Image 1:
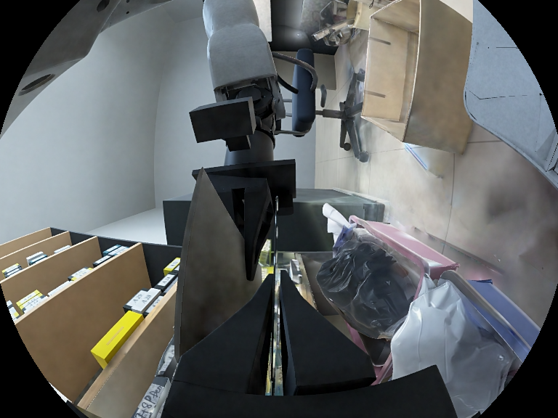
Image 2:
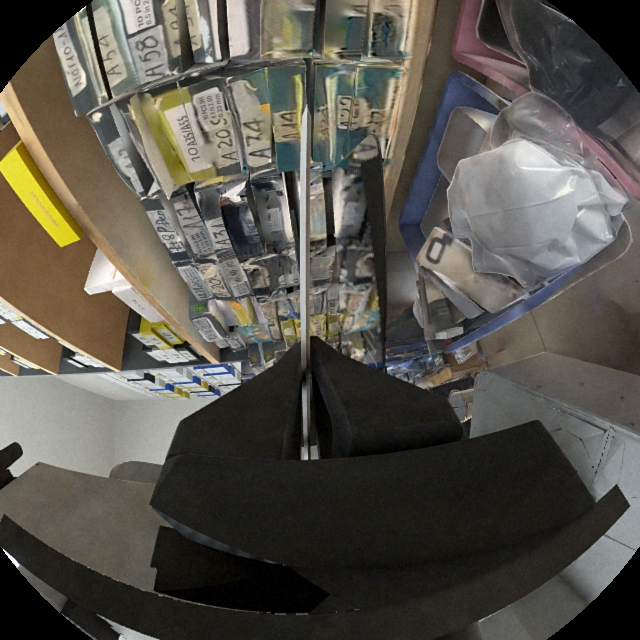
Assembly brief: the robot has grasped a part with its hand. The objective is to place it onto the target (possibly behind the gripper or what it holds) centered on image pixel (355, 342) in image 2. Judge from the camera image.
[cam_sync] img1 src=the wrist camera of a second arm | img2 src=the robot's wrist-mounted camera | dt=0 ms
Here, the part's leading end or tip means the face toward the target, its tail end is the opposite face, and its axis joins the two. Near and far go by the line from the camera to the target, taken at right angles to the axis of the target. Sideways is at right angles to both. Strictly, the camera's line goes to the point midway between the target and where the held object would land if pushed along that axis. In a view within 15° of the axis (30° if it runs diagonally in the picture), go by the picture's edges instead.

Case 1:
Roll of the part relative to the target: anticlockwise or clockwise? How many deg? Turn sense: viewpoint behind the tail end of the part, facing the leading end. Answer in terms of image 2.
0°
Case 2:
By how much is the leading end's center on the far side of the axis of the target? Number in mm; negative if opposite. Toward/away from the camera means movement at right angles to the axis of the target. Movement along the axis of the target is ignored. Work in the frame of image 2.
-7.4
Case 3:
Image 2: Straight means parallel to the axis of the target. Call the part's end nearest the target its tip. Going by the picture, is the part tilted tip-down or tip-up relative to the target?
tip-down
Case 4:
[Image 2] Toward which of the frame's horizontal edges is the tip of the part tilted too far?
Toward the bottom edge
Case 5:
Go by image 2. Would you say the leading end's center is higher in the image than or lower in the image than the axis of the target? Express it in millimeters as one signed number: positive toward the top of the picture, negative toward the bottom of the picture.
-6.0
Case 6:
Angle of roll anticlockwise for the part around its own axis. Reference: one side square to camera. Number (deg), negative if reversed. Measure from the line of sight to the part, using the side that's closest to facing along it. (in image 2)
-31
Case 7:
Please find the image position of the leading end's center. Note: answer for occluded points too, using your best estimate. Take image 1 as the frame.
[244, 288]
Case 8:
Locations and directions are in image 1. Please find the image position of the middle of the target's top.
[275, 301]
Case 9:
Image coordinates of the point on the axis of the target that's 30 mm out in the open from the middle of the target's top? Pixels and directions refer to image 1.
[238, 299]
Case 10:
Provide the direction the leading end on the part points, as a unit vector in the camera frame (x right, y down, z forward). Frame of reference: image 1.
[1.00, -0.08, -0.05]
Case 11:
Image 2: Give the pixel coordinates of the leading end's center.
[307, 360]
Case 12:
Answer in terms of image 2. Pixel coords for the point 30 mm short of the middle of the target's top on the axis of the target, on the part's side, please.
[297, 349]
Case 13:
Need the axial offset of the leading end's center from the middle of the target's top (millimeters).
25.7
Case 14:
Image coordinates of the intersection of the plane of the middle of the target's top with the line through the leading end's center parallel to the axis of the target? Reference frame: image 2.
[360, 353]
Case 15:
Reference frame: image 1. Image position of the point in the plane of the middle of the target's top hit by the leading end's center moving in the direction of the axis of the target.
[275, 289]
